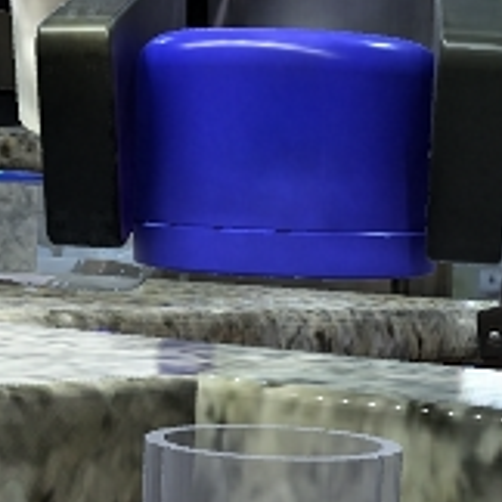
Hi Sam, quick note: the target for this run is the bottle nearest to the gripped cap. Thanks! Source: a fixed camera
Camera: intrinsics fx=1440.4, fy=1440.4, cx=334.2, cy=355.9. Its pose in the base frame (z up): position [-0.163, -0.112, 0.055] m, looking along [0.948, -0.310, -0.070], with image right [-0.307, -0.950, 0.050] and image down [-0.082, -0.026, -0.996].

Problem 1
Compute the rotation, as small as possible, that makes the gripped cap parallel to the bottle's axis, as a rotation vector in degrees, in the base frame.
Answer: [2, 3, 0]
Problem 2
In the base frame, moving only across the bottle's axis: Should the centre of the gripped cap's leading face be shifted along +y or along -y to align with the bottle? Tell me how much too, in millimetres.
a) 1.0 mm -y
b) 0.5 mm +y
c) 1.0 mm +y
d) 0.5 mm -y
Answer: c
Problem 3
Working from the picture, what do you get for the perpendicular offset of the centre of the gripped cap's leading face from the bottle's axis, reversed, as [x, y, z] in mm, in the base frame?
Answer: [-2.8, 1.0, 0.0]
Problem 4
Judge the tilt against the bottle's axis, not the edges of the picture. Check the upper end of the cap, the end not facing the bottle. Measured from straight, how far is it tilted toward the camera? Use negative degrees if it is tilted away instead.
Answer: 3°
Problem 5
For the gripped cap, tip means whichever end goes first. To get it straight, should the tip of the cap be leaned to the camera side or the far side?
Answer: Lean it 3° to the camera side.
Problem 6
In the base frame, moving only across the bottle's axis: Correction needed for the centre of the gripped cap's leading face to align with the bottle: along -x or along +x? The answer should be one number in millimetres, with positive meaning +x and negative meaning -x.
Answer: -2.8
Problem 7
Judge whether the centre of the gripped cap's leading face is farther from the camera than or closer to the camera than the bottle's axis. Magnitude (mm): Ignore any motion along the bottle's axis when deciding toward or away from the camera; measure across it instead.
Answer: Unclear from this view: somewhere between 2.0 mm closer and 8.0 mm farther. A closer look or another angle would help.
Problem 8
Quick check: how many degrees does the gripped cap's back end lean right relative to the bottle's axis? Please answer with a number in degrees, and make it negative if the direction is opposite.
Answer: -1
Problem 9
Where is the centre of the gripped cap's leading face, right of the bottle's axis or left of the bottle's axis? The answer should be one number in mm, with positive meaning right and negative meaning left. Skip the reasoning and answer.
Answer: 0.2
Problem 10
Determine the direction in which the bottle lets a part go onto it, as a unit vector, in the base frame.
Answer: [0.00, 0.00, -1.00]
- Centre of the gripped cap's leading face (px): (284, 267)
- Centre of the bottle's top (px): (274, 441)
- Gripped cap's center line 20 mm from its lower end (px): (291, 62)
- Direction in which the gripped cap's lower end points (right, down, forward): [-0.04, 0.99, 0.13]
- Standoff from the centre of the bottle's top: 17.0 mm
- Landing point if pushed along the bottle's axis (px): (276, 437)
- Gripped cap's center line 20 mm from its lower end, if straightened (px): (294, 64)
